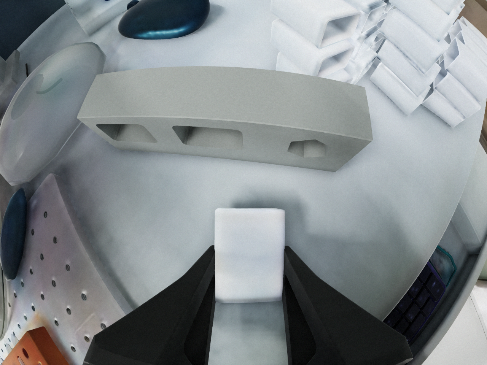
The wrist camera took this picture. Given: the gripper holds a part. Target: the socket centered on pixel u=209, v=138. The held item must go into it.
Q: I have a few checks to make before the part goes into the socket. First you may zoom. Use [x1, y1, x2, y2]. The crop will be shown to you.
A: [80, 20, 370, 310]
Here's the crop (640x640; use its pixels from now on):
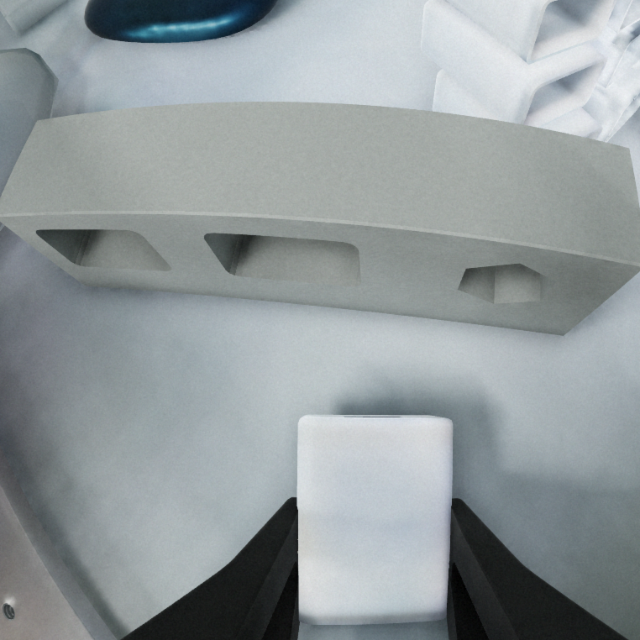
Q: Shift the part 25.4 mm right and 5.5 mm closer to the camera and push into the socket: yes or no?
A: No. That move goes the wrong way. Swing the part's rear end 8 degrees left and 9 degrees closer to the camera, pivoting on its leading end. Turn it 7 degrees counterclockwise, as seen from its rear end. Move the part 25.4 mm left and 5.5 mm closer to the camera. Then push it straight in.
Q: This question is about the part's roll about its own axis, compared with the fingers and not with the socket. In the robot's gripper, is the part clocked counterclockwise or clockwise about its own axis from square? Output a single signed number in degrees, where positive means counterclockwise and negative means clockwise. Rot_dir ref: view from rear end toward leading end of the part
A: -6
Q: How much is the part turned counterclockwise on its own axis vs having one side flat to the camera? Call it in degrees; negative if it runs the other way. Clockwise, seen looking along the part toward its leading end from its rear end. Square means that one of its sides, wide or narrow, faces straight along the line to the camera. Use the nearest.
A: -6
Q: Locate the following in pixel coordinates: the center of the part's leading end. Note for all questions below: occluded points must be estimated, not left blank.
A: [372, 416]
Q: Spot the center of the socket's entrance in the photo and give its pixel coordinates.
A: [285, 261]
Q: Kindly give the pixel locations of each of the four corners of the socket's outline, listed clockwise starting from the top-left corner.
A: [199, 232], [358, 243], [361, 288], [229, 275]
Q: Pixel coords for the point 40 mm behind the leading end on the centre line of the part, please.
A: [370, 582]
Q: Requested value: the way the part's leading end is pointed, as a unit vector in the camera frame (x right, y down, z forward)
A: [0.01, -1.00, 0.08]
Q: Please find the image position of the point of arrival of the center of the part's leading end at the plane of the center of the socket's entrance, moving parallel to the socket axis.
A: [388, 286]
